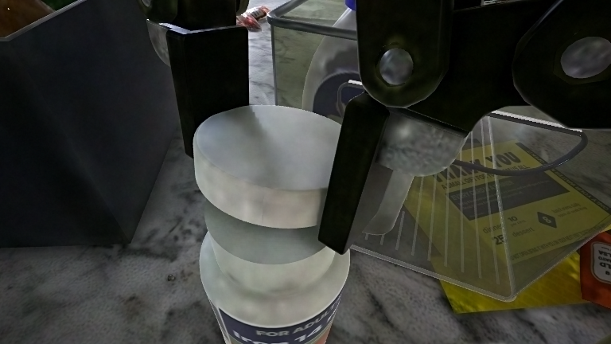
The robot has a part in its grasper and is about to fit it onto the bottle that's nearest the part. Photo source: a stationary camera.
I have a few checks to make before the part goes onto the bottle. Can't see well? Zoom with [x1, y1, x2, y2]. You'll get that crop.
[150, 30, 420, 300]
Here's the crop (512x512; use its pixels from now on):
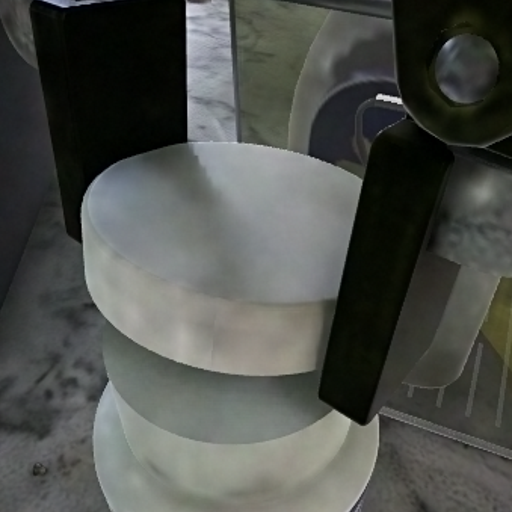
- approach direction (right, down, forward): [-0.06, 0.73, 0.69]

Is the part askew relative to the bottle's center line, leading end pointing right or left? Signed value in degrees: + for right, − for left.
-6

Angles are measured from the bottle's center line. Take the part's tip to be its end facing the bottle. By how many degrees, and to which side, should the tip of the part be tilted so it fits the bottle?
6° to the right

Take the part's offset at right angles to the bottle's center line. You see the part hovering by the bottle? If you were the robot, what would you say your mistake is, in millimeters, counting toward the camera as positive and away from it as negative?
-5.5 mm
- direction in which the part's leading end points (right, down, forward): [-0.16, 0.82, 0.56]

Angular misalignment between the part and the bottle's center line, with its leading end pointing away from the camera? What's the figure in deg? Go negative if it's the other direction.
-9
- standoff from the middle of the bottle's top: 7.1 mm
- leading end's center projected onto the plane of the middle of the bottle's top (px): (246, 298)
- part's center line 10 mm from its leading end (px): (254, 210)
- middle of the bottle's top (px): (238, 324)
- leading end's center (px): (246, 266)
